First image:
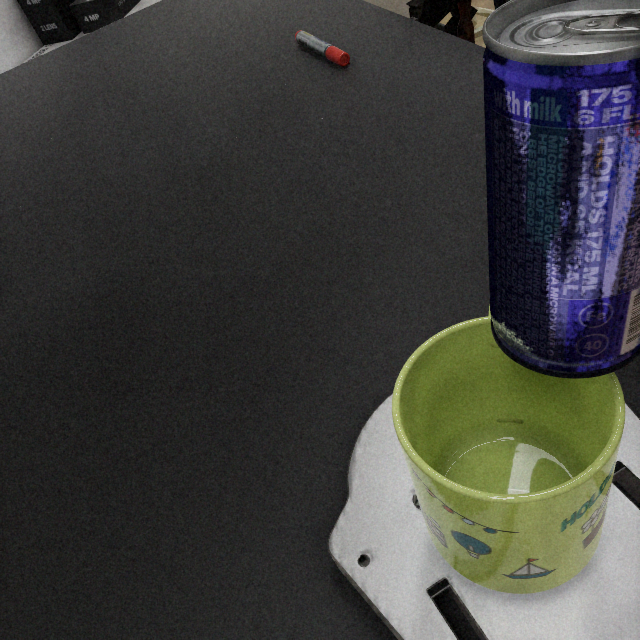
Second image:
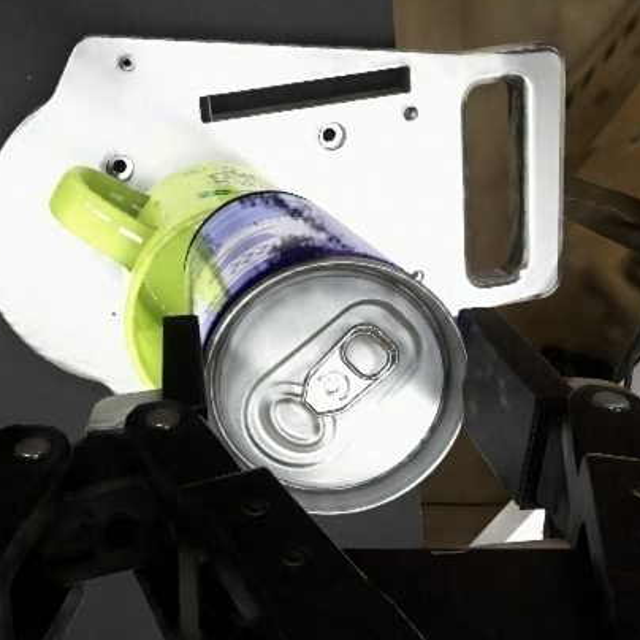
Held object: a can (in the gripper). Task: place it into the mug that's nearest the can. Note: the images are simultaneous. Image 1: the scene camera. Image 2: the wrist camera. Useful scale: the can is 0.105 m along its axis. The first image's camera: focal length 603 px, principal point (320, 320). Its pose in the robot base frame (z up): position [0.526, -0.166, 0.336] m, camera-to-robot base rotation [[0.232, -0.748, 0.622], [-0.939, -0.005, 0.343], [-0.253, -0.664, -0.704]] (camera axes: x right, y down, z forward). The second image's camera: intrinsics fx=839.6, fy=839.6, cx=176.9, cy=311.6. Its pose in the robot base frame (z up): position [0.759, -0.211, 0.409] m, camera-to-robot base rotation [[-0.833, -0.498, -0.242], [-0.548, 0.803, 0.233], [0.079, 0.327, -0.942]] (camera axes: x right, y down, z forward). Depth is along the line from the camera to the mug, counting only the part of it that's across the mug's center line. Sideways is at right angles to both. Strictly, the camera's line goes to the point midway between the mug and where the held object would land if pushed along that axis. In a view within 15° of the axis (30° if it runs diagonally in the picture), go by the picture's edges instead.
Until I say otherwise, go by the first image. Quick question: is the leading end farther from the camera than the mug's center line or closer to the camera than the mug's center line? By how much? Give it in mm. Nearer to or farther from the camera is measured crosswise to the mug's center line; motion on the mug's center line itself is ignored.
Farther, 13.0 mm
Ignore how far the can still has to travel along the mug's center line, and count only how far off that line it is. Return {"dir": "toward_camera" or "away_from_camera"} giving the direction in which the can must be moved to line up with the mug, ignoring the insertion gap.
{"dir": "toward_camera"}
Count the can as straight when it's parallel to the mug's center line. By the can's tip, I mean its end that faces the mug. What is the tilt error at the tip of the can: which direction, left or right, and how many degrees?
Left, 2°
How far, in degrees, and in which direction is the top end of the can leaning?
2° to the right
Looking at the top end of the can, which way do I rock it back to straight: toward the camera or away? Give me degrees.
Toward the camera, 5°
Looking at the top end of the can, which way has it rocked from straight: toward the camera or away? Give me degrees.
Away from the camera, 5°
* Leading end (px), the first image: (566, 323)
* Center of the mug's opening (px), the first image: (501, 396)
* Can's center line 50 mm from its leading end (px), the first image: (577, 203)
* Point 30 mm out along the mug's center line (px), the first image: (498, 347)
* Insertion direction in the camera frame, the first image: [0.25, 0.66, 0.70]
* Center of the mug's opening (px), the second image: (246, 323)
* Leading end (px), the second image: (267, 273)
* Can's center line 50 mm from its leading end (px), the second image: (291, 316)
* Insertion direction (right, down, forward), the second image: [-0.08, -0.33, 0.94]
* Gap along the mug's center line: 27.5 mm
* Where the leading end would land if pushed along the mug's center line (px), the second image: (252, 250)
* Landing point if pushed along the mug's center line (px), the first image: (564, 371)
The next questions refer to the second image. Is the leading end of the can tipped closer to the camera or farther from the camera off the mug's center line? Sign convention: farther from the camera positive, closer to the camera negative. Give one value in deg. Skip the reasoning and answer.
5
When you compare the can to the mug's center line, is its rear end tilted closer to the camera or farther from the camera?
Closer
